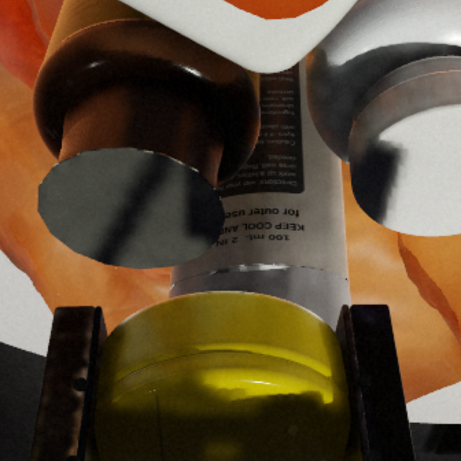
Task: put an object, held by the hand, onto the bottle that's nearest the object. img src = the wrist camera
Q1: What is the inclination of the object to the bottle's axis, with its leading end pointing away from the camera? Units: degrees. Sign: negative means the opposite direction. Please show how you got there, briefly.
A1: Leading end at (222, 365)
10 mm back along its center line: (222, 421)
If it were straight, that would be at (219, 424)
The difference has a component of 2.2 px nearer to the camera
At about 2.82 px/mm, that's 2.2 / 2.82 = 0.8 mm
Its back end leans asin(0.8 / 10) = 5° that way, so its leading end points further from the camera
So: 5
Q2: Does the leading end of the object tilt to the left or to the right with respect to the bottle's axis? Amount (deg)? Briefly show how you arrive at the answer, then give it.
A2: Leading end at (222, 365)
10 mm back along its center line: (222, 421)
If it were straight, that would be at (219, 424)
The difference has a component of 2.9 px to the right
At about 6.41 px/mm, that's 2.9 / 6.41 = 0.5 mm
Its back end leans asin(0.5 / 10) = 3° that way, so its leading end points to the left
So: 3° left
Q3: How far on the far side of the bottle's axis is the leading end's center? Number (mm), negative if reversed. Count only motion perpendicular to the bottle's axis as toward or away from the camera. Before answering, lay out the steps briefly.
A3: Leading end at (222, 365), bottle at (131, 214)
Gap along the axis ≈ 33.3 mm
Pushed straight on, it lands at (229, 212)
Its miss has a component of 12.5 px nearer to the camera
Scale that way ≈ 3.26 px/mm
Offset = 12.5 / 3.26 = 3.8 mm
So: -3.8
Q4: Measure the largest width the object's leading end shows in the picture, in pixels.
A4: 243
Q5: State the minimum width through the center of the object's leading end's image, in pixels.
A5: 134
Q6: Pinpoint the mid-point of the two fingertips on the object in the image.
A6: (221, 328)
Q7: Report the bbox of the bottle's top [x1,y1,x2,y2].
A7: [37, 148, 224, 269]
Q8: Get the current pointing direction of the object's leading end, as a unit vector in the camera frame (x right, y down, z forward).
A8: [-0.05, -0.69, 0.72]
